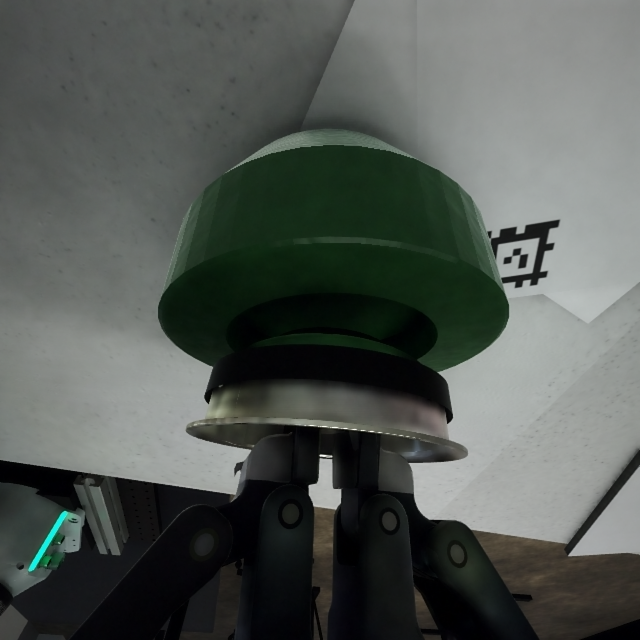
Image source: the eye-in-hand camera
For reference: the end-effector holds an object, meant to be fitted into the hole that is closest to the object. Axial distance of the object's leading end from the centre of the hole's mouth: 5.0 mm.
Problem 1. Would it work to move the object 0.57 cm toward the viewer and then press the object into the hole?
Not yet. That move goes the wrong way. Swing the object's back end 3.9° to the right, pivoting on its leading end. Shift the object 0.57 cm away from the viewer. Then guide it straight in.
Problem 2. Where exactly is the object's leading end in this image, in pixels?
(330, 353)
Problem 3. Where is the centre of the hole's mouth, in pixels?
(330, 346)
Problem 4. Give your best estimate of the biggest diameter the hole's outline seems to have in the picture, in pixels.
212
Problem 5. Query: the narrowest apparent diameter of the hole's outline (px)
84
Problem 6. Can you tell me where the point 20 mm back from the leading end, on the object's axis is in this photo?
(326, 410)
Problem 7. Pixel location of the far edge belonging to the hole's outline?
(330, 376)
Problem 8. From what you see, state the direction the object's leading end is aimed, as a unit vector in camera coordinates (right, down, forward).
[0.08, -0.88, 0.46]
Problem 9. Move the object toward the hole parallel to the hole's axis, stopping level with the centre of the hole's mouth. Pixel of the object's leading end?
(330, 340)
